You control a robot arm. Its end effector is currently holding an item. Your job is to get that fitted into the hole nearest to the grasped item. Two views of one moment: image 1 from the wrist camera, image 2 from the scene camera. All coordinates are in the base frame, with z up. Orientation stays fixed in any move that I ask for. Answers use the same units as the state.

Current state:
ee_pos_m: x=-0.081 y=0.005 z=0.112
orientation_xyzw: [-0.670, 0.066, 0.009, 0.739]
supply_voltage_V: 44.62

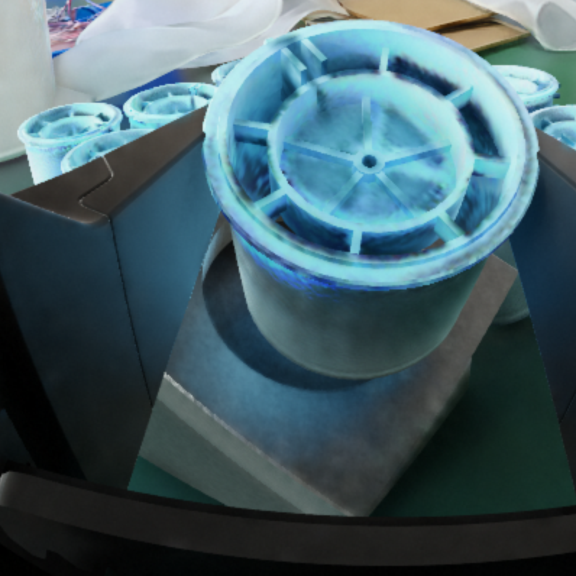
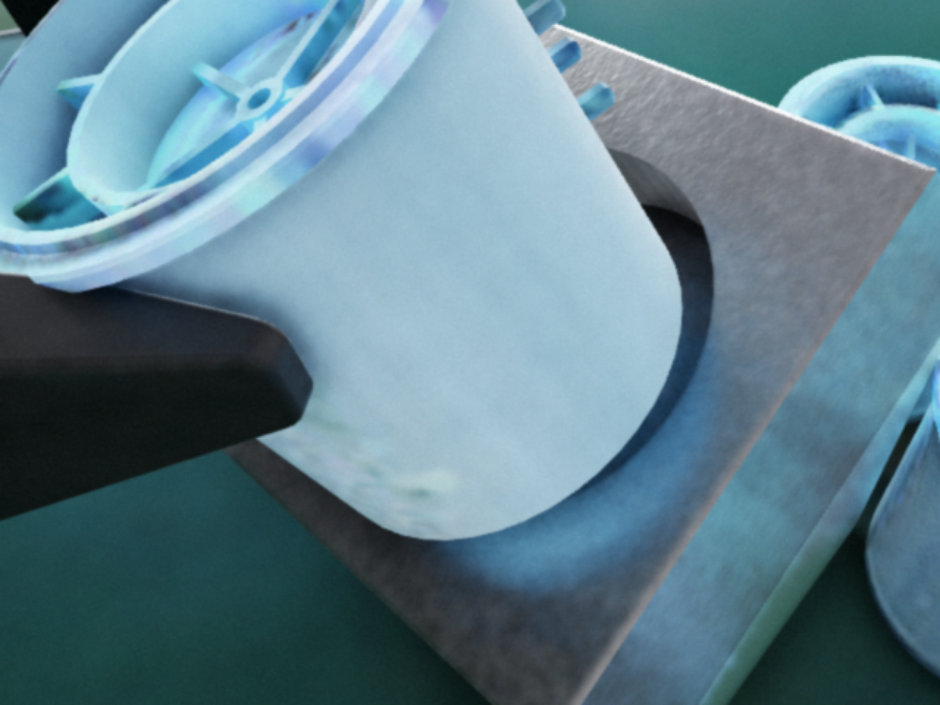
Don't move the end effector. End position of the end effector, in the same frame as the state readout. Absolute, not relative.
x=-0.081 y=0.005 z=0.112
